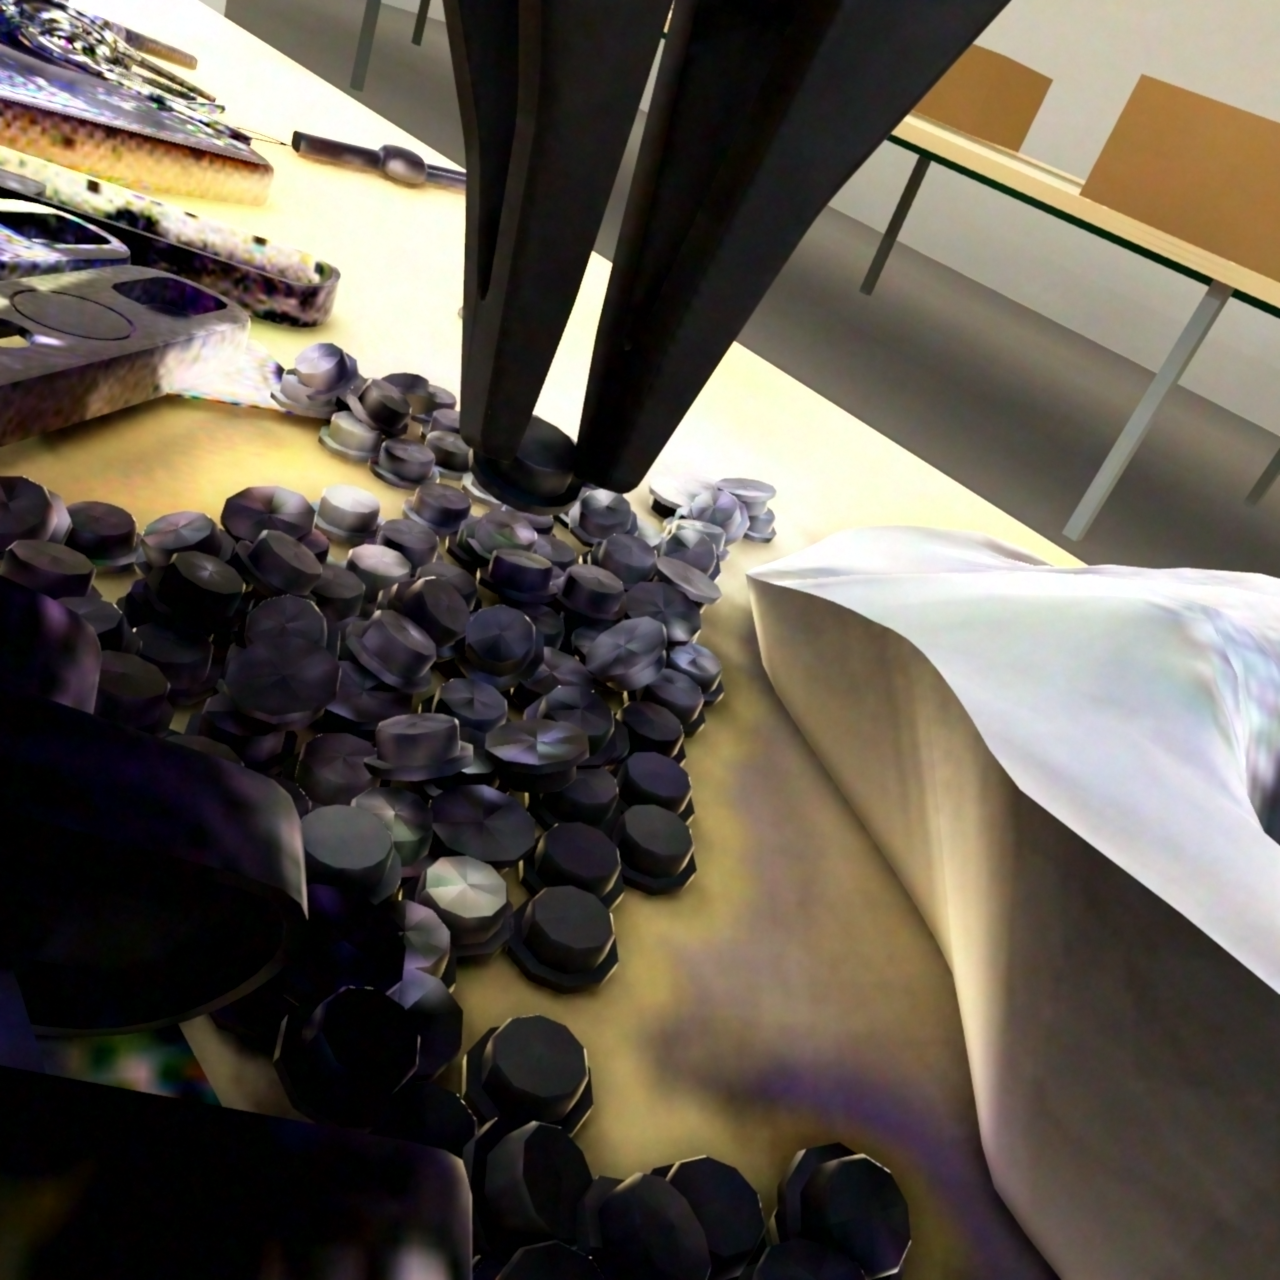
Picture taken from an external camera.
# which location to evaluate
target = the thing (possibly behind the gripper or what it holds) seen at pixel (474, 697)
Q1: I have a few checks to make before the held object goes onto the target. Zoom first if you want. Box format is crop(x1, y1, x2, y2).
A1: crop(90, 340, 650, 900)
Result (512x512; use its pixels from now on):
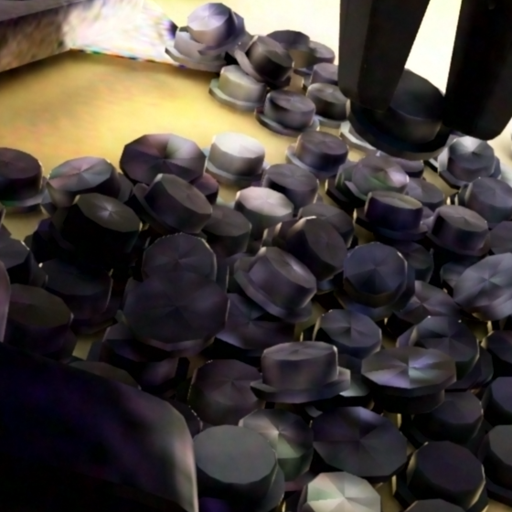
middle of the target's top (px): (351, 326)
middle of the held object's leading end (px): (396, 124)
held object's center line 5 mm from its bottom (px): (411, 93)
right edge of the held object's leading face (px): (445, 145)
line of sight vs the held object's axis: 55.1 degrees
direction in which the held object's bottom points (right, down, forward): [-0.41, 0.66, 0.63]
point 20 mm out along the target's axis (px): (389, 211)
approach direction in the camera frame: [-0.33, 0.81, 0.48]

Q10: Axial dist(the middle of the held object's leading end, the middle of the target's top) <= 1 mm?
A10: no
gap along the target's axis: 35 mm
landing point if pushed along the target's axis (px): (325, 345)

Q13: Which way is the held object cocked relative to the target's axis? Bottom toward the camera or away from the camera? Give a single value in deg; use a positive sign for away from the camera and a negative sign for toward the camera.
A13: 11.9

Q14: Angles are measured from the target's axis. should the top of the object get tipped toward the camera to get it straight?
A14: no

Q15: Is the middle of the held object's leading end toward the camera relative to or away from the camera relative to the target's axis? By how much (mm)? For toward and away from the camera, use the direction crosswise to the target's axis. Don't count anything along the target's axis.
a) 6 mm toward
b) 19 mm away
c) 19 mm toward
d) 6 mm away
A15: a

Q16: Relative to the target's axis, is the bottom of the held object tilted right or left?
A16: left

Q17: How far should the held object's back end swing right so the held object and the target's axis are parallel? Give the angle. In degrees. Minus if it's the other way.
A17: -5.8
